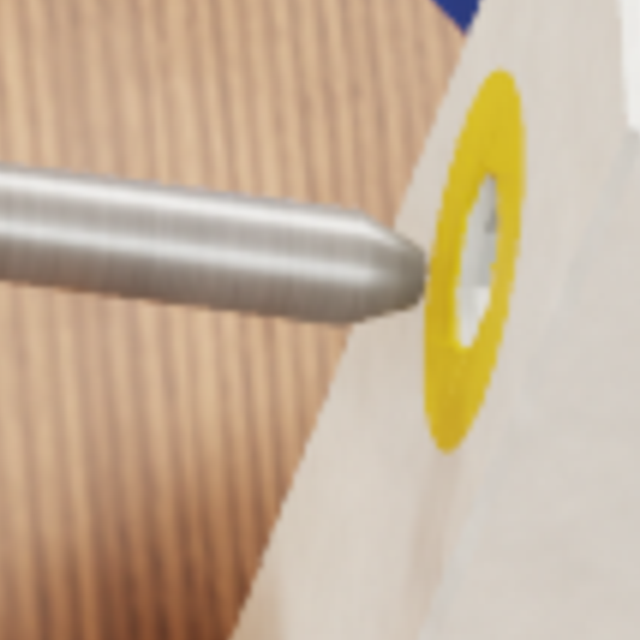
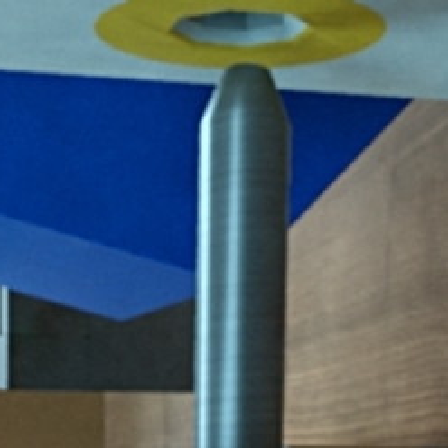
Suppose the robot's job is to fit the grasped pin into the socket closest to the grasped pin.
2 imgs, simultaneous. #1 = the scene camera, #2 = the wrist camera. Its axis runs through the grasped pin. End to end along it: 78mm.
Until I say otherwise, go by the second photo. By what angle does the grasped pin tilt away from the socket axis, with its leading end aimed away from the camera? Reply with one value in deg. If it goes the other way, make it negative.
2
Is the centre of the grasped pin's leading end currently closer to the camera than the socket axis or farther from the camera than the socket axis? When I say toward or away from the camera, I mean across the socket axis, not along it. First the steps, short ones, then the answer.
The second photo: leading end at (247, 68), socket at (239, 31)
The first photo: leading end at (420, 277), socket at (473, 260)
Let g be the gap along the axis, d the offset away from the second photo's camera, and s the offset to the right in the second photo
s ≈ 0.7 mm
In the second photo it looks 3.0 mm out along the axis: 0.96 g + 0.27 d = 3.0
In the first photo it looks 1.7 mm across the axis (down is positive): -0.53 d + 0.85 s = 1.7
Solving: g = 3.7 mm, d = -2.1 mm
Final answer: Closer
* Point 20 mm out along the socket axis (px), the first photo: (183, 218)
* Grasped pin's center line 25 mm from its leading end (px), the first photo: (57, 229)
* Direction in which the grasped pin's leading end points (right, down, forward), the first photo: [0.98, 0.12, 0.17]
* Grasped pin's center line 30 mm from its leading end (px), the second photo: (239, 410)
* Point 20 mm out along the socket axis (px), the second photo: (235, 259)
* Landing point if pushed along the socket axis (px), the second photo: (247, 25)
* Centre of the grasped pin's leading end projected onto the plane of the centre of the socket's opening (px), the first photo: (474, 285)
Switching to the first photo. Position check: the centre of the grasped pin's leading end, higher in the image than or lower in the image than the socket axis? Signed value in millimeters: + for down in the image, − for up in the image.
1.7
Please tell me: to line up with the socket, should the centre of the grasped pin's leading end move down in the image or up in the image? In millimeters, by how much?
Up, 1.7 mm
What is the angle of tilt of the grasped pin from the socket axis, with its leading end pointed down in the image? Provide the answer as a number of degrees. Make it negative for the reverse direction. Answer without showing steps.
-1
